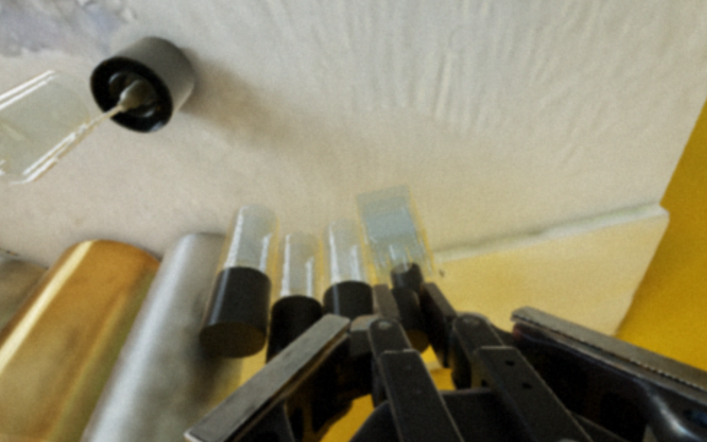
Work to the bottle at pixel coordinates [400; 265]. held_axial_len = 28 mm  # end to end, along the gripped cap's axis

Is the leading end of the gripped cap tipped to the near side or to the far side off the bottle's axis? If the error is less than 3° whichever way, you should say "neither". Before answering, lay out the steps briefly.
Leading end at (398, 300)
20 mm back along its center line: (406, 331)
If it were straight, that would be at (406, 334)
The difference has a component of 3.1 px to the near side
At about 1.2 px/mm, that's 3.1 / 1.2 = 2.6 mm
Its back end leans asin(2.6 / 20) = 7° that way, so its leading end points to the far side
Answer: Far side
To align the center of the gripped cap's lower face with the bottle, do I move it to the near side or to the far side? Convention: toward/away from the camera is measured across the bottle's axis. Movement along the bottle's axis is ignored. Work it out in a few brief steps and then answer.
Leading end at (398, 300), bottle at (400, 265)
Gap along the axis ≈ 18.0 mm
Pushed straight on, it lands at (392, 274)
Its miss has a component of 7.1 px to the far side
Scale that way ≈ 1.23 px/mm
Offset = 7.1 / 1.23 = 5.8 mm
Answer: Near side
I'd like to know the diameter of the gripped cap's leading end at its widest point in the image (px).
38
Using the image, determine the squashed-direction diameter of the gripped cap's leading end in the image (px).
27
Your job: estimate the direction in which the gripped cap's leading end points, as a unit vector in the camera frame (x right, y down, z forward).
[-0.04, -0.53, 0.85]
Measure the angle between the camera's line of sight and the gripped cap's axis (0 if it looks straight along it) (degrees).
46
